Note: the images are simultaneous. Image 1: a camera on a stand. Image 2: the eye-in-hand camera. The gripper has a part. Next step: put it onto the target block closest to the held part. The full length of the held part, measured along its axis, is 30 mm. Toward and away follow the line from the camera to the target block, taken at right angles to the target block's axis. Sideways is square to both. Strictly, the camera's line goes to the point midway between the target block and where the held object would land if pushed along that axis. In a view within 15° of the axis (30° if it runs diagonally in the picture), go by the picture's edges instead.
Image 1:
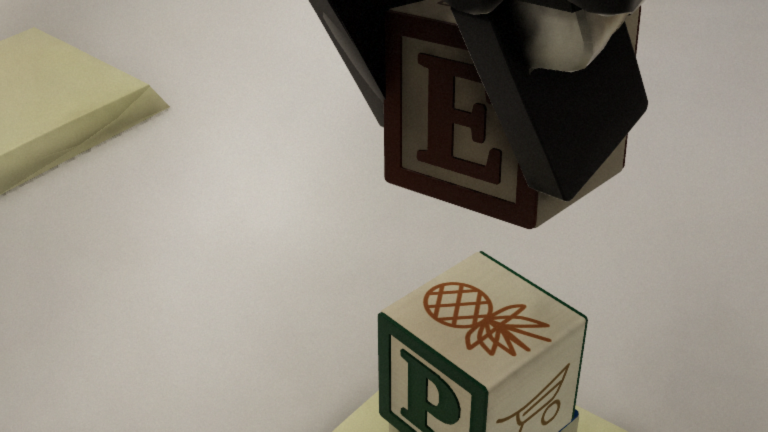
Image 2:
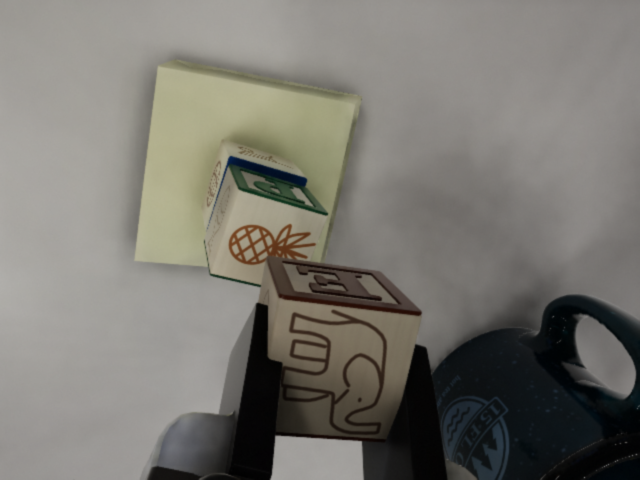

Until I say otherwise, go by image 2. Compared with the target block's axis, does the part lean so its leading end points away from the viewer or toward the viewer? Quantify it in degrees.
10 deg away
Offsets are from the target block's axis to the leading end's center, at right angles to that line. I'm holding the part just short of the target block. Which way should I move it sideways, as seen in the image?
Left.
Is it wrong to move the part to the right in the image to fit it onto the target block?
Yes
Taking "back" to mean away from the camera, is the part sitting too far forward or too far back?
too far back
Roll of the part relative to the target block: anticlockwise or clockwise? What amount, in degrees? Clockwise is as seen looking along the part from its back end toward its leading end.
9 deg anticlockwise
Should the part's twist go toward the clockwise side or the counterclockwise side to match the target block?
clockwise
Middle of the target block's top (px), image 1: (482, 314)
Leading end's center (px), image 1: (505, 176)
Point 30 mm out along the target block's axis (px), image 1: (490, 189)
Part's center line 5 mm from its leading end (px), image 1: (506, 149)
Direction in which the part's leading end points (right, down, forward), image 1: [0.01, 0.90, 0.44]
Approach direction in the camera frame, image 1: [0.01, 0.80, 0.59]
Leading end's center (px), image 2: (313, 318)
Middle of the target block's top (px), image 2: (269, 244)
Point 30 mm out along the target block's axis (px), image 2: (290, 288)
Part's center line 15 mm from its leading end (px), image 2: (325, 343)
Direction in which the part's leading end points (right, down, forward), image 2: [-0.18, -0.23, 0.96]
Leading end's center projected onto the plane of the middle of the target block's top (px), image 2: (284, 259)
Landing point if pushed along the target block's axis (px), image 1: (493, 338)
